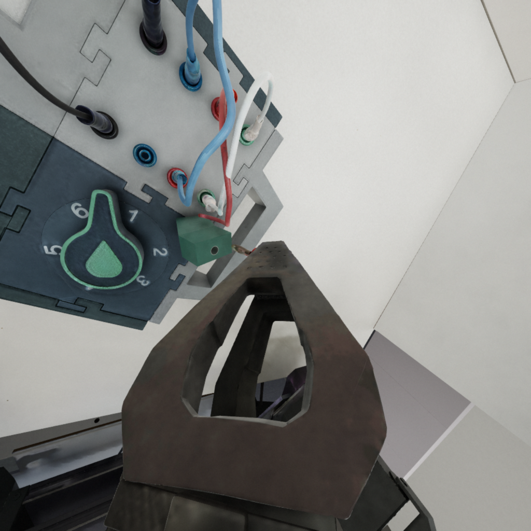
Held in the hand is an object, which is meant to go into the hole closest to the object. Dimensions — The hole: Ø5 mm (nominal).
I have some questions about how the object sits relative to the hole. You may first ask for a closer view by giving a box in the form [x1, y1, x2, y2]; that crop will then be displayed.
[170, 210, 270, 310]
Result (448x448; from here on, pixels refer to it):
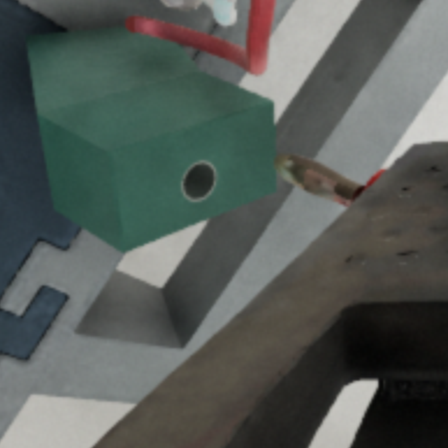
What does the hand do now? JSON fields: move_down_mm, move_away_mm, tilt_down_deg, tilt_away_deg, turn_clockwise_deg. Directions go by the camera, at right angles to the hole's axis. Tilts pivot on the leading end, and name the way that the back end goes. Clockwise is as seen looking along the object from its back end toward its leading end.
{"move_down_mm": 7.0, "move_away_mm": -4.4, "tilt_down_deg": 0, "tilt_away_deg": 1, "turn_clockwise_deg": 0}
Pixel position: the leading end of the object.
(280, 161)
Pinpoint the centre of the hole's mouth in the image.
(199, 181)
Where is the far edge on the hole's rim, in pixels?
(212, 187)
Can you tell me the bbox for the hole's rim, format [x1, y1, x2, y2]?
[183, 163, 214, 199]
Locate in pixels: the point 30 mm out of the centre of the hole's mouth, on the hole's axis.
(363, 266)
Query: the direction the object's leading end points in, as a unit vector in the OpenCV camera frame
[-0.76, -0.37, 0.54]
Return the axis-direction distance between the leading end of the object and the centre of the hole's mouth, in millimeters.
7.3
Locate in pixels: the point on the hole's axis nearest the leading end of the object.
(235, 199)
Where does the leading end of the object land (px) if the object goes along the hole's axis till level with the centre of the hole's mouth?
(244, 145)
